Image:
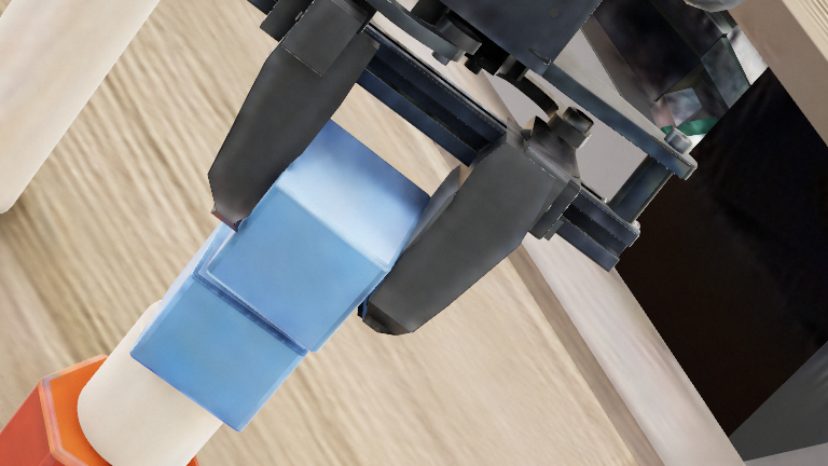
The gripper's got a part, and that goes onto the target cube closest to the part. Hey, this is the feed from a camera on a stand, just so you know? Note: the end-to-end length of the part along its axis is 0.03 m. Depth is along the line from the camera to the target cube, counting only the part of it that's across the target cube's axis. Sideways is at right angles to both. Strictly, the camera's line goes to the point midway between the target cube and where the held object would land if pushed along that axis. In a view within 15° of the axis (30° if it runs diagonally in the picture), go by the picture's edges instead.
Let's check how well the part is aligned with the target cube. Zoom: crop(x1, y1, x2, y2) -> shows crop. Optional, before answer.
crop(180, 110, 480, 410)
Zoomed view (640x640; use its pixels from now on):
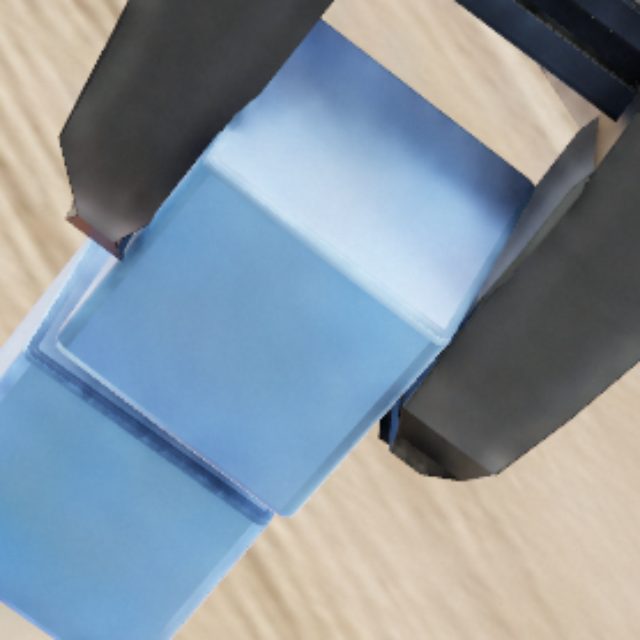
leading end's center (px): (219, 356)
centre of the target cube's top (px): (192, 359)
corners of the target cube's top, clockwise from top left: (115, 199), (354, 371), (271, 525), (22, 347)
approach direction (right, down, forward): [-0.53, 0.62, 0.57]
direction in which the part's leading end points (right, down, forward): [-0.53, 0.60, 0.60]
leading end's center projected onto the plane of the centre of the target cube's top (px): (198, 382)
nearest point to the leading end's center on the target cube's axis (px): (213, 333)
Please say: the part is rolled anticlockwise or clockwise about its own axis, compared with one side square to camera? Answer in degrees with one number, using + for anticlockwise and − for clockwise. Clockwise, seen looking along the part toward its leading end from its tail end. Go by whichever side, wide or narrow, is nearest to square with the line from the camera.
5.0
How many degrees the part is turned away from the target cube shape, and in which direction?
1.5° clockwise
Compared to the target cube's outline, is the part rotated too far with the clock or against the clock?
with
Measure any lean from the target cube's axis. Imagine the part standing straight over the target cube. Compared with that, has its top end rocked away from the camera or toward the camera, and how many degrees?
Toward the camera, 2.2 degrees.
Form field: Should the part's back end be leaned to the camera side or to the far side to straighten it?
The back end should be leaned 2.2° to the far side.
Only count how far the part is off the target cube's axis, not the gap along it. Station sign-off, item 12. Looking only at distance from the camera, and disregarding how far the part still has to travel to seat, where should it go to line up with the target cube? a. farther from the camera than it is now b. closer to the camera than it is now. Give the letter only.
a
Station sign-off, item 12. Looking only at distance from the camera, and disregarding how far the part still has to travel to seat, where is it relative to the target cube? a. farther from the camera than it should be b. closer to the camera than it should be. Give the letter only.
b
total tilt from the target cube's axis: 2.4°
